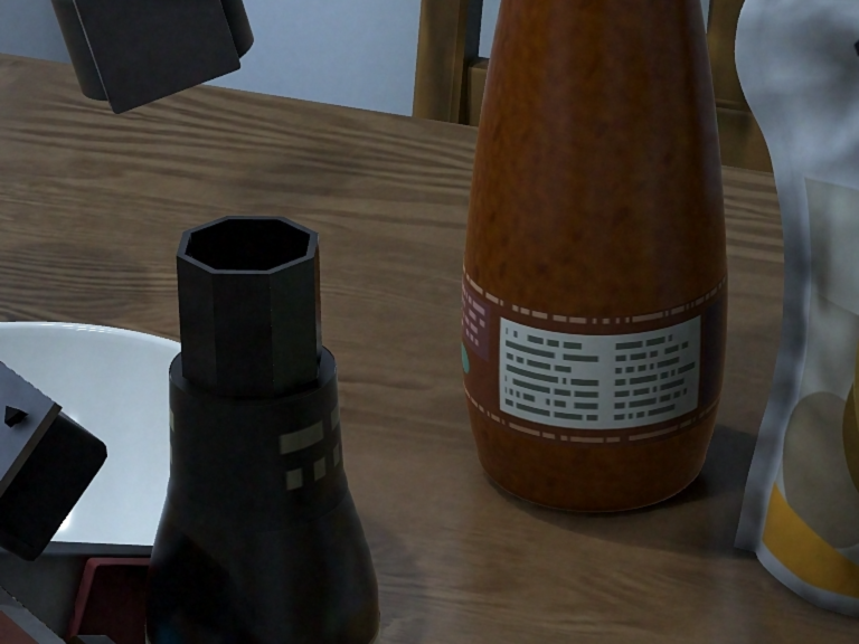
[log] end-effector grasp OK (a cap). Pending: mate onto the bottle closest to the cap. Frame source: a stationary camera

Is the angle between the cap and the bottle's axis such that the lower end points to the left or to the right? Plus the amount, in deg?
15 deg right

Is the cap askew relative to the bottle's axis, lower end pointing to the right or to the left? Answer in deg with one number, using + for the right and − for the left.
15

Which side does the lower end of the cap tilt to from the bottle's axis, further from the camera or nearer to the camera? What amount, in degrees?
3 deg nearer

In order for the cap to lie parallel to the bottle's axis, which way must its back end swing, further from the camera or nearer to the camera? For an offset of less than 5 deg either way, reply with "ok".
ok

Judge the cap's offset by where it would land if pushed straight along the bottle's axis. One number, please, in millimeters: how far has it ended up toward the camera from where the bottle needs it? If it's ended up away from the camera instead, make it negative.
-9.6 mm
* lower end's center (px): (167, 63)
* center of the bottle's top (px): (248, 244)
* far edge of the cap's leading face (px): (168, 35)
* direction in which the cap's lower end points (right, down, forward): [0.26, 0.88, 0.40]
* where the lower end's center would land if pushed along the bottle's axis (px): (175, 224)
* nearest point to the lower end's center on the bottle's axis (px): (242, 80)
